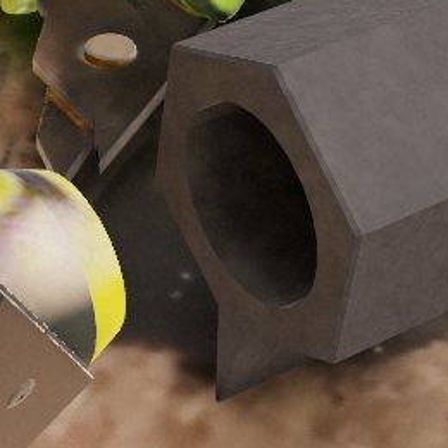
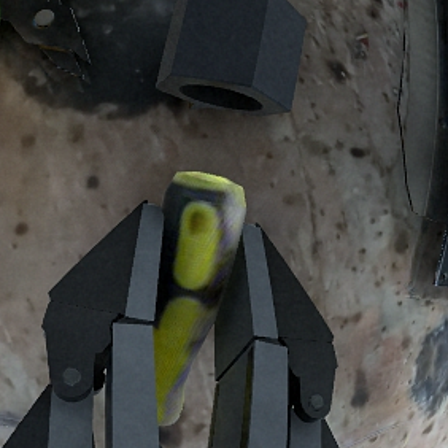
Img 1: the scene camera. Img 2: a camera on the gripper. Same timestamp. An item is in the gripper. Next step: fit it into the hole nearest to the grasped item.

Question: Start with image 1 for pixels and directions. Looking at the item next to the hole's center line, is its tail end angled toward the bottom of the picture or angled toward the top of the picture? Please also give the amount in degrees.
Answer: down, 1°

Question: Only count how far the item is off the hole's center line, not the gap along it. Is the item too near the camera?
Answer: Yes

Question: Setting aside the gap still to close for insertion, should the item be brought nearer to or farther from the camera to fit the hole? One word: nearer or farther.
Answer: farther

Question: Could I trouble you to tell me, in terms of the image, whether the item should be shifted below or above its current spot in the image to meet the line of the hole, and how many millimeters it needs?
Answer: Below, 2.4 mm

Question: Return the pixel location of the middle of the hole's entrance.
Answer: (249, 205)

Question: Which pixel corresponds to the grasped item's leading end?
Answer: (86, 249)

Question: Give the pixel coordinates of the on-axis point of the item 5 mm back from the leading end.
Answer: (46, 266)

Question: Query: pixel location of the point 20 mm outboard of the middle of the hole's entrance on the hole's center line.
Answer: (102, 266)

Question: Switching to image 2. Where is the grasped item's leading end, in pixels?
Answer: (211, 174)

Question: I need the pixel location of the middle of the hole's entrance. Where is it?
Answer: (220, 98)

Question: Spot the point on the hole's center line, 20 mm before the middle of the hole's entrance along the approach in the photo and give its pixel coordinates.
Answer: (206, 164)

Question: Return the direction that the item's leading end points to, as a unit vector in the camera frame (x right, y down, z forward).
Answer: [0.20, -0.94, -0.29]

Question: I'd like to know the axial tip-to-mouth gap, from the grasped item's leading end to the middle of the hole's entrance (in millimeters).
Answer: 22.7 mm

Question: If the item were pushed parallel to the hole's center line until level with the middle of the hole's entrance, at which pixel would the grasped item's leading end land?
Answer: (227, 96)

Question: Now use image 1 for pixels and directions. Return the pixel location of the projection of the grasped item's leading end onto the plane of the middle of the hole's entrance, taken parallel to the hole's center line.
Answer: (256, 180)

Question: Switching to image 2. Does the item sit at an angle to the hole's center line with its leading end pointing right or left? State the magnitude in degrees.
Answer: 0°

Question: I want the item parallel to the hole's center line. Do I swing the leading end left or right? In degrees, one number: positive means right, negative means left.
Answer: 0

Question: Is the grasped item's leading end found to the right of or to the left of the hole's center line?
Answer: right

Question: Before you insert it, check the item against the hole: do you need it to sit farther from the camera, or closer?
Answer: Farther
